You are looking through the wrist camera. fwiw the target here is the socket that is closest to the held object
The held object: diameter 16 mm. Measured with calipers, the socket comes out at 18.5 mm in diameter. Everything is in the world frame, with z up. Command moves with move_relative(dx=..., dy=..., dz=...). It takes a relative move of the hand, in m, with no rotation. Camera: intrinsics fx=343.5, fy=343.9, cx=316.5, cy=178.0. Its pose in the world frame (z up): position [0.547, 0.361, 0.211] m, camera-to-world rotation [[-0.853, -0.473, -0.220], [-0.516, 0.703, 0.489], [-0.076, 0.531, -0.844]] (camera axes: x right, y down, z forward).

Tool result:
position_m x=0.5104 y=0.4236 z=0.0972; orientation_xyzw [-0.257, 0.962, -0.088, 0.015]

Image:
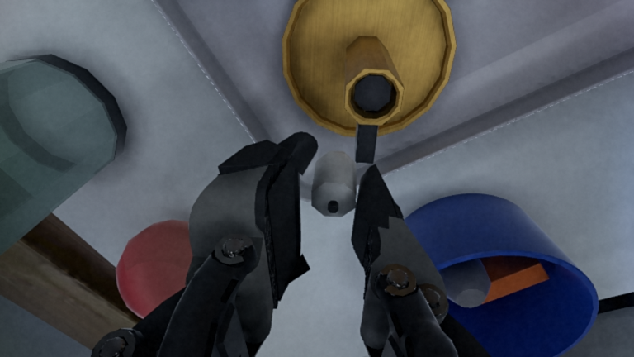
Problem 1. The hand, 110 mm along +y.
move_relative(dx=0.0000, dy=0.1100, dz=0.0000)

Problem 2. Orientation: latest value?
[-0.257, 0.962, -0.088, 0.015]

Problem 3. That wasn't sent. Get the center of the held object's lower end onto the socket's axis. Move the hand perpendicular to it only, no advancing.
move_relative(dx=0.0008, dy=-0.0282, dz=0.0000)
